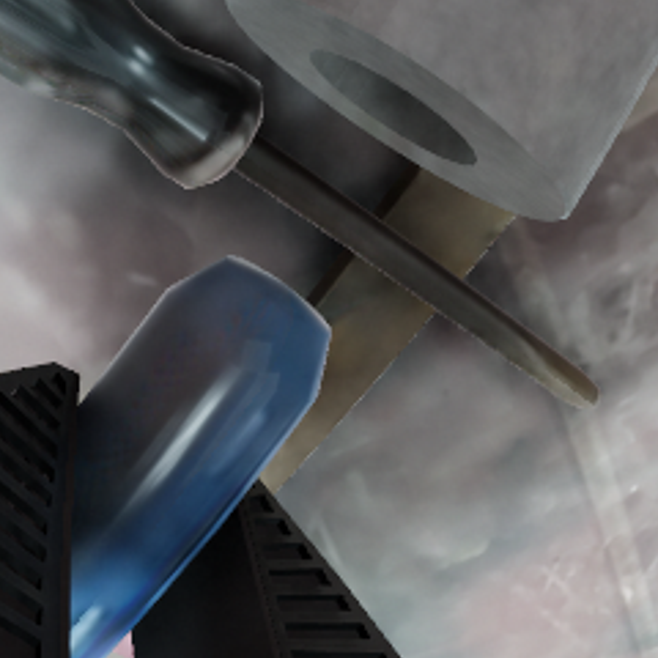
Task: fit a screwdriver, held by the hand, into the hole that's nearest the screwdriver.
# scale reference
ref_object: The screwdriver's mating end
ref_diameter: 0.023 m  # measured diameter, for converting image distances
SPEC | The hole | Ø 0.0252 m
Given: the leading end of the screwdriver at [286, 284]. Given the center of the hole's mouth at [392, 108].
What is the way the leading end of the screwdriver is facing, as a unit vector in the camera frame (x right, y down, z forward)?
[0.58, -0.79, -0.20]
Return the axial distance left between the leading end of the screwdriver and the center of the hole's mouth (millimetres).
26.0 mm
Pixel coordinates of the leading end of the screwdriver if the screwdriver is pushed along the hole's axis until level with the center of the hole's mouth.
[402, 110]
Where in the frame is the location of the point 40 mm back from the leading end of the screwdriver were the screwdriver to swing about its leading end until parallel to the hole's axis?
[110, 541]
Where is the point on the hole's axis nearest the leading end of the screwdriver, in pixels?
[279, 279]
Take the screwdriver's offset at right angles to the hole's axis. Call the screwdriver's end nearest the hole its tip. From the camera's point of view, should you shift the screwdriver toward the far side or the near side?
The far side
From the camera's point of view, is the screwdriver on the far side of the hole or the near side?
The near side
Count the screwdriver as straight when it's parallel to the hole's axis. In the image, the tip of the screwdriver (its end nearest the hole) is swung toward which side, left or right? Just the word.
right
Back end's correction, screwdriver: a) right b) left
a
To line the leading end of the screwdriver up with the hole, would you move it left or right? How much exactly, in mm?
Left, 1.1 mm
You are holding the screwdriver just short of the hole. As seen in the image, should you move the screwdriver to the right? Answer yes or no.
No
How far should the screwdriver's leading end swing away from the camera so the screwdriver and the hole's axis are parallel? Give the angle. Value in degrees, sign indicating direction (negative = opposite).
9
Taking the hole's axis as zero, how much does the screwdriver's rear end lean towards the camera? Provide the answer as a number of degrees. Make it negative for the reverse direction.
-9
